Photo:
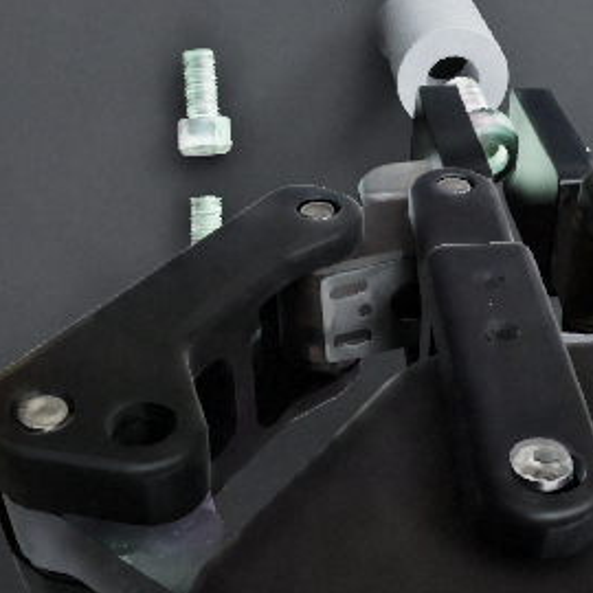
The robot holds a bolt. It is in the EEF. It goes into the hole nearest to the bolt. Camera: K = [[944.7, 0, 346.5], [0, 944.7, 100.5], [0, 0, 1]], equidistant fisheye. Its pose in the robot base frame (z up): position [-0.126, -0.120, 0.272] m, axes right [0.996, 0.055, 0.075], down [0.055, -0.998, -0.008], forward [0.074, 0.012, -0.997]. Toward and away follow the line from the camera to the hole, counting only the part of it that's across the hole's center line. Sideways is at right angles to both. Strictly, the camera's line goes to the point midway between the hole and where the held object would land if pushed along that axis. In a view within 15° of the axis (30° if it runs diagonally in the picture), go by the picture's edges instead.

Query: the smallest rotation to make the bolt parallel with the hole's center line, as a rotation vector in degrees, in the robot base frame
[-5, -4, -2]
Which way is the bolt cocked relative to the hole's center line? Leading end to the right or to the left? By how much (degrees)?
1° left
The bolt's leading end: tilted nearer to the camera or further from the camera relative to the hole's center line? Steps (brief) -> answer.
If it were straight, the bolt would be seen about 24° from end-on
It's seen about 31° from end-on
Its rear end leans 31 - 24 = 7° further from the camera, so its leading end points nearer to the camera
So: Nearer
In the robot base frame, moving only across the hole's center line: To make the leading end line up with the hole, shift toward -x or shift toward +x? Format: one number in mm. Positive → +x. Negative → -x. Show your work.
Move to the right ≈ -0.3 mm, along [0.89, 0.43, 0.18]
Move further from the camera ≈ -2.5 mm, along [0.46, -0.81, -0.35]
x: -0.3 × 0.89 + -2.5 × 0.46 = -1.4 mm
So: -1.4
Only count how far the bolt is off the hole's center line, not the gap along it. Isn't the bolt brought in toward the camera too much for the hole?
No
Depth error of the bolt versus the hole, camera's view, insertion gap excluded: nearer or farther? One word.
farther
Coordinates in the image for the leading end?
(460, 94)
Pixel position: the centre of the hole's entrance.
(453, 81)
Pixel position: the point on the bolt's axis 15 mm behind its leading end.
(478, 132)
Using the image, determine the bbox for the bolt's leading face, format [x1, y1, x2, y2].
[441, 76, 479, 111]
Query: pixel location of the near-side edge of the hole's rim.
(443, 57)
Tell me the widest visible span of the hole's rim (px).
54
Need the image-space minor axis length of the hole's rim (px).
50
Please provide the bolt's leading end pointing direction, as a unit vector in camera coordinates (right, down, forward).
[-0.11, -0.47, 0.88]
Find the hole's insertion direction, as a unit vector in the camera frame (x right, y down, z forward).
[-0.05, -0.39, 0.92]
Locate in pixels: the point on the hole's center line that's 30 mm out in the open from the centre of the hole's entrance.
(480, 148)
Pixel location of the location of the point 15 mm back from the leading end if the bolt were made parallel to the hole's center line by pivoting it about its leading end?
(473, 126)
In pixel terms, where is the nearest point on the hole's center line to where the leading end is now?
(454, 84)
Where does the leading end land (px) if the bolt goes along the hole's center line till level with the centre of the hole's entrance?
(459, 91)
